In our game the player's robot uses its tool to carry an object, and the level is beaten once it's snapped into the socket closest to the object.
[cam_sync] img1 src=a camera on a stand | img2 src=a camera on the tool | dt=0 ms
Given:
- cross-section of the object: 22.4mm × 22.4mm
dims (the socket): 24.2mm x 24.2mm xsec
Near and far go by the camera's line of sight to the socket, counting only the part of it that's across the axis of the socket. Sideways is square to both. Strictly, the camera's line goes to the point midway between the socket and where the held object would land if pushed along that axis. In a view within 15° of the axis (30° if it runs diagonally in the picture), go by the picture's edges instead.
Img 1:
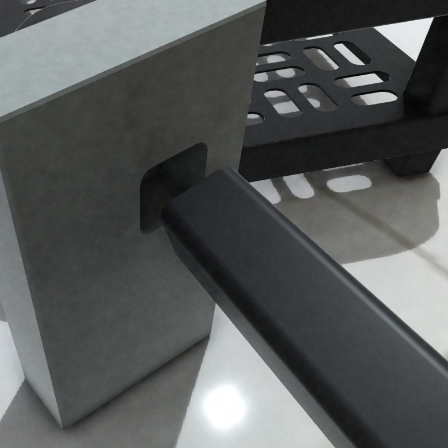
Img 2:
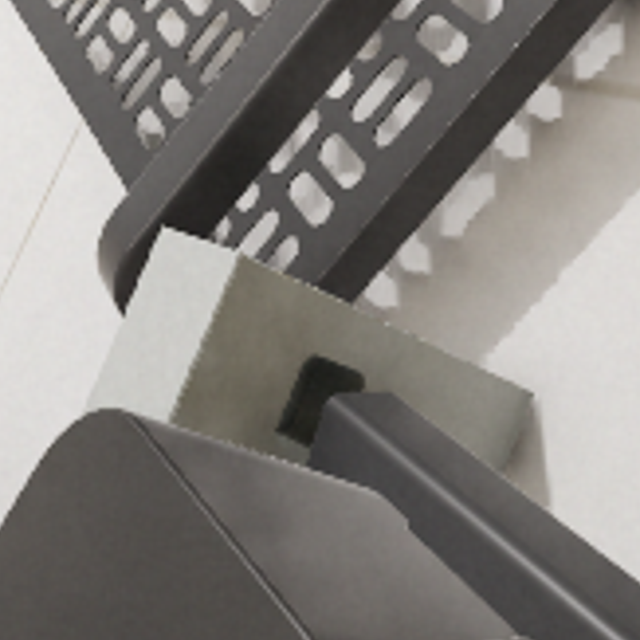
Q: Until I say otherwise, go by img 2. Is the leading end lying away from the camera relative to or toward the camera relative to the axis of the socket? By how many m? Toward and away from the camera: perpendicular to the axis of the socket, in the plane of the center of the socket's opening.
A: Toward, 0.002 m

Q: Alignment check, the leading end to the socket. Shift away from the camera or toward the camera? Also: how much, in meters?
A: Away, 0.002 m

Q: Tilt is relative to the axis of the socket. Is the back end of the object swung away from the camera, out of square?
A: No

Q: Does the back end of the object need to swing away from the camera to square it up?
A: Yes

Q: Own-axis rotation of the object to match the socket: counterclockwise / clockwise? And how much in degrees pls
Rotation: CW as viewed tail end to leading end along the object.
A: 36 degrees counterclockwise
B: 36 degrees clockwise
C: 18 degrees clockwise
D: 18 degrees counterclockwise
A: C

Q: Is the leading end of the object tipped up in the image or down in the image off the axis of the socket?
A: Up

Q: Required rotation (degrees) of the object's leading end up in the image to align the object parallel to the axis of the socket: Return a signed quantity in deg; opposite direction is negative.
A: -11
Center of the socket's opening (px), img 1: (173, 190)
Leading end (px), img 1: (202, 213)
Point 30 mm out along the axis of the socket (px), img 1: (249, 248)
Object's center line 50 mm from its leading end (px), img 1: (328, 345)
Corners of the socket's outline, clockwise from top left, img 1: (140, 173), (209, 137), (201, 204), (140, 239)
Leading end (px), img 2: (351, 431)
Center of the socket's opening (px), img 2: (321, 407)
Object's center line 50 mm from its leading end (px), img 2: (485, 545)
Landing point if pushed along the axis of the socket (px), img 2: (312, 413)
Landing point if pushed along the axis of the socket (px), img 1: (167, 186)
